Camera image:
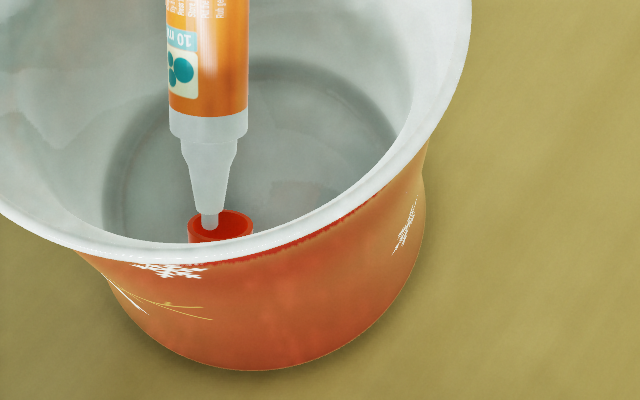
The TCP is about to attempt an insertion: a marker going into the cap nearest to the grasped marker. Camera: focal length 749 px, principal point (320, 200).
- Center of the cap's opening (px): (220, 224)
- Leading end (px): (209, 228)
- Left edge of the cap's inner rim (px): (192, 225)
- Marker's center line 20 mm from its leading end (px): (209, 148)
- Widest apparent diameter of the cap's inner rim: 55 px
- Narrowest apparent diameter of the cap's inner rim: 27 px
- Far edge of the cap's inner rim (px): (220, 211)
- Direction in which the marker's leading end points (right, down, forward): [-0.06, 0.89, 0.46]

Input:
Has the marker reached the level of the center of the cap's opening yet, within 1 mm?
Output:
Yes
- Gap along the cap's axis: 0.1 mm
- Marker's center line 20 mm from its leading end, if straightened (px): (209, 148)
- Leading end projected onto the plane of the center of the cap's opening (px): (209, 228)

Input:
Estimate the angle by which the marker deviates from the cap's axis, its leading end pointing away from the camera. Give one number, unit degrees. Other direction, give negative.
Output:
0

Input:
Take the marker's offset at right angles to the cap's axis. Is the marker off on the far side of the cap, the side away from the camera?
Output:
No
